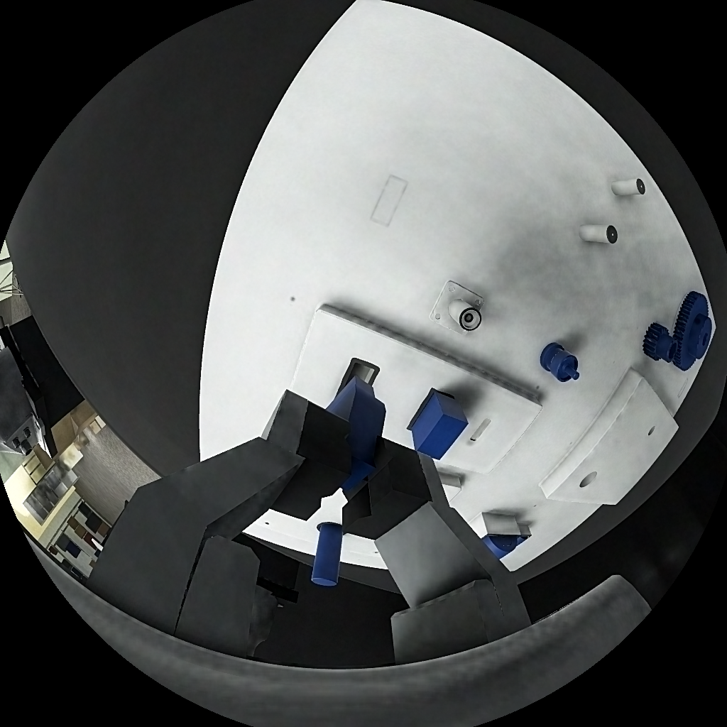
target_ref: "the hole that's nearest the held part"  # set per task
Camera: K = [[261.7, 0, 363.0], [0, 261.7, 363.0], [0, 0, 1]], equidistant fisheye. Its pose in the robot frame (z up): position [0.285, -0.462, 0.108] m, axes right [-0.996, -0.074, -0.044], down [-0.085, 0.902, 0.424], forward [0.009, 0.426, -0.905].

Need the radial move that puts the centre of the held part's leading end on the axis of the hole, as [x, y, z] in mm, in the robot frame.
[-1.9, 10.7, 0.0]
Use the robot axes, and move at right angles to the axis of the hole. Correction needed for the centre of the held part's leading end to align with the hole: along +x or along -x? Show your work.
Move right ≈ 2.8 mm, along [-1.00, 0.09, 0.00]
Move farther from the camera ≈ 10.5 mm, along [0.09, 1.00, 0.00]
x: 2.8 × -1.0 + 10.5 × 0.09 = -1.9 mm
Answer: -x
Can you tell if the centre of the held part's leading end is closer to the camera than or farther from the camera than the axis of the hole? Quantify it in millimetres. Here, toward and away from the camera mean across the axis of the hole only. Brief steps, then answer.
Leading end at x=344, y=403, hole at x=355, y=386
Gap along the axis ≈ 28.9 mm
Pushed straight in, it lands at x=352, y=362
Its miss has a component of 23.2 px closer to the camera
Scale that way ≈ 2.21 px/mm
Offset = 23.2 / 2.21 = 10.5 mm
Answer: 10.5 mm closer
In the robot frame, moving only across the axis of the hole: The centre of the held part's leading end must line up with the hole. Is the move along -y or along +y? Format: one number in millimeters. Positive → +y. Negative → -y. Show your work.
Move right ≈ 2.8 mm, along [-1.00, 0.09, 0.00]
Move farther from the camera ≈ 10.5 mm, along [0.09, 1.00, 0.00]
y: 2.8 × 0.09 + 10.5 × 1.0 = 10.8 mm
Answer: +10.8
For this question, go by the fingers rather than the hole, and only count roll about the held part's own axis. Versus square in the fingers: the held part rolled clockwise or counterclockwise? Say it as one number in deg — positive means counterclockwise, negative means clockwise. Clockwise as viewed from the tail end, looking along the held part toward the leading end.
-7
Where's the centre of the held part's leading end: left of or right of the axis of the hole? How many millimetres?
2.8 mm left
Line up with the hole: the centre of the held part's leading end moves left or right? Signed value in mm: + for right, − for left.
+2.8
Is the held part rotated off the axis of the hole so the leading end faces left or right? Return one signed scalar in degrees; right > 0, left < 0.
-6
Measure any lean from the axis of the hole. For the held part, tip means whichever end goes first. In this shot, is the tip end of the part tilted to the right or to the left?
It's tilted to the left.
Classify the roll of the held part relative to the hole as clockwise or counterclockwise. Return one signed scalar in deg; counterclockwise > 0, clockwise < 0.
-17
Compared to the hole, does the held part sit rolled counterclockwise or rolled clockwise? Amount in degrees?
17° clockwise
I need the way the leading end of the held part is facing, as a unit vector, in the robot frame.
[0.10, 0.02, -0.99]
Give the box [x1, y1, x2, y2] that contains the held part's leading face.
[317, 375, 373, 428]
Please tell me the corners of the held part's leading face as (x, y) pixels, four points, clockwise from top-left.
x=355, y=375, x=373, y=387, x=334, y=428, x=317, y=418
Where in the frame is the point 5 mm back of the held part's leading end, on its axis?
x=344, y=413
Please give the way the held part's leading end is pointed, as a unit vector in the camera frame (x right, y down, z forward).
[-0.06, -0.41, 0.91]
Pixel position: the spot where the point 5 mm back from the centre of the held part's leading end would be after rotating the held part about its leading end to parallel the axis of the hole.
x=342, y=413
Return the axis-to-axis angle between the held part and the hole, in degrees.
6
